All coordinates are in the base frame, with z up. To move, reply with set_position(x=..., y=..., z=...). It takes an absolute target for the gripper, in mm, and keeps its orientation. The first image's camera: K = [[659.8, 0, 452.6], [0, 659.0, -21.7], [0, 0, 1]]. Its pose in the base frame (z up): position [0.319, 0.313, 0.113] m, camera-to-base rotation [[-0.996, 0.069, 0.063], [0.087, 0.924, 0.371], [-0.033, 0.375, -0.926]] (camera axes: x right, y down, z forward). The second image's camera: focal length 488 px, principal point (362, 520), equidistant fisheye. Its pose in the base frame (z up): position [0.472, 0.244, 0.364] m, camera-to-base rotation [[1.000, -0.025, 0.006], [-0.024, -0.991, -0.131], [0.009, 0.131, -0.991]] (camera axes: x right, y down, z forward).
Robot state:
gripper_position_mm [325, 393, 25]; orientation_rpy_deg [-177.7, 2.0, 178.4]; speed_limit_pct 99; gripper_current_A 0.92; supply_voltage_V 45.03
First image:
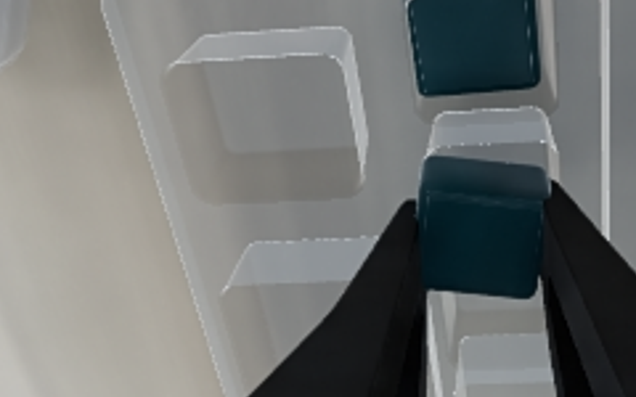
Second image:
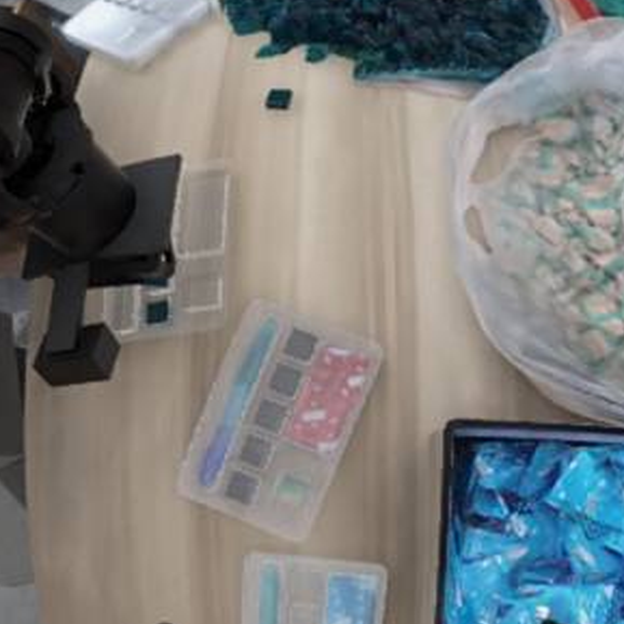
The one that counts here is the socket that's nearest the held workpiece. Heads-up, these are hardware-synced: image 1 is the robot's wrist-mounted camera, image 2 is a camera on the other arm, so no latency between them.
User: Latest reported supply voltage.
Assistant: 45.03 V

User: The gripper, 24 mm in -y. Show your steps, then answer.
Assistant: Now at [325, 393, 25]
Move by [0, -24, 0]
x: 325 + 0 = 325
y: 393 - 24 = 369
z: 25 + 0 = 25
=> set_position(x=325, y=369, z=25)

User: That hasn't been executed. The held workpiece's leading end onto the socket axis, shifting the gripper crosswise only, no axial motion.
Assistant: set_position(x=322, y=393, z=25)
